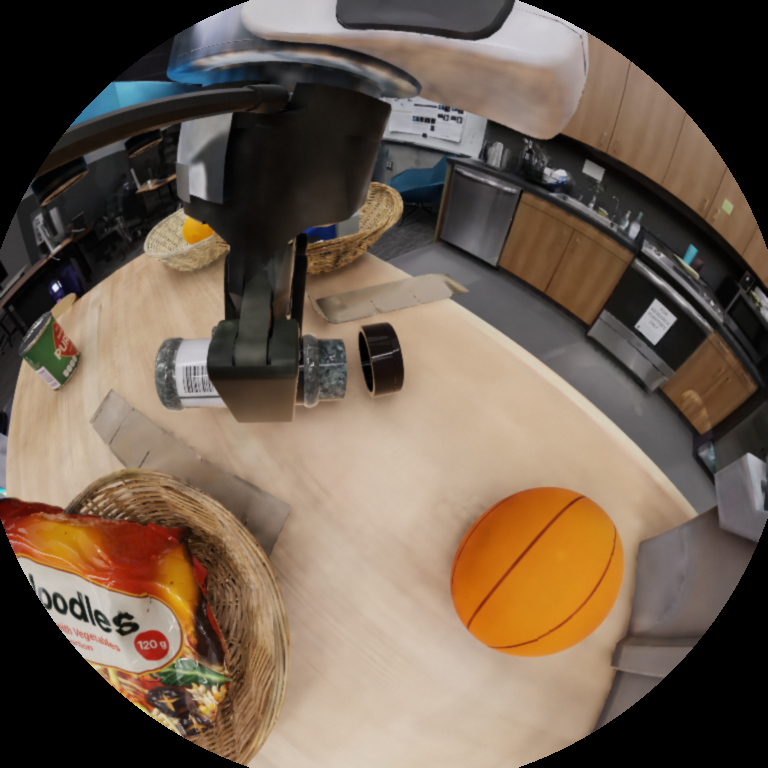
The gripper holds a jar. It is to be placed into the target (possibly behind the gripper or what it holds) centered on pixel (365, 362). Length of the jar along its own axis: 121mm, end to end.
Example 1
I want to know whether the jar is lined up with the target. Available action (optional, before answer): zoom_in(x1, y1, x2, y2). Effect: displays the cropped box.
zoom_in(120, 240, 410, 530)
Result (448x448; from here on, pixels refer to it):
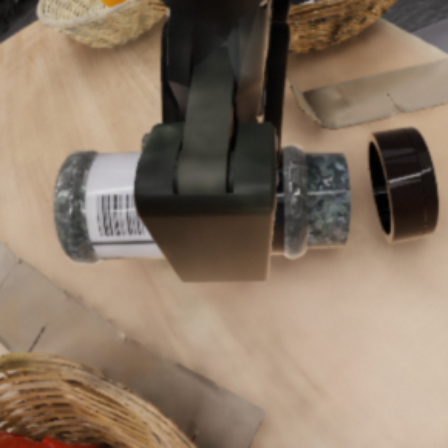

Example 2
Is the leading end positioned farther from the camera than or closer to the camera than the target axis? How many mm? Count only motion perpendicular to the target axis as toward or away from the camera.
Can't tell exactly from this view: probably between 4.0 mm closer and 15.0 mm farther. A closer look or another angle would help.

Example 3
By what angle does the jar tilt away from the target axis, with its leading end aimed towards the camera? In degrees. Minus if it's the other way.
-7

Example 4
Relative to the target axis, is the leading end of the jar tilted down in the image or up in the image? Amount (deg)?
down, 10°

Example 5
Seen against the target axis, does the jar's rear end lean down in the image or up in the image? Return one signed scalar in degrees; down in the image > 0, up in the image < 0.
-10
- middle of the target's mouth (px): [379, 188]
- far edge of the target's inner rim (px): [372, 189]
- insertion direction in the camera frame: [0.96, -0.19, 0.20]
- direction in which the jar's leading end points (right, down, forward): [0.94, -0.03, 0.33]

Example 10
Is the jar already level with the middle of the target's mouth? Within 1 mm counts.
no
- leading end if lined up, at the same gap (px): [340, 195]
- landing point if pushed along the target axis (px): [379, 192]
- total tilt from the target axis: 12°
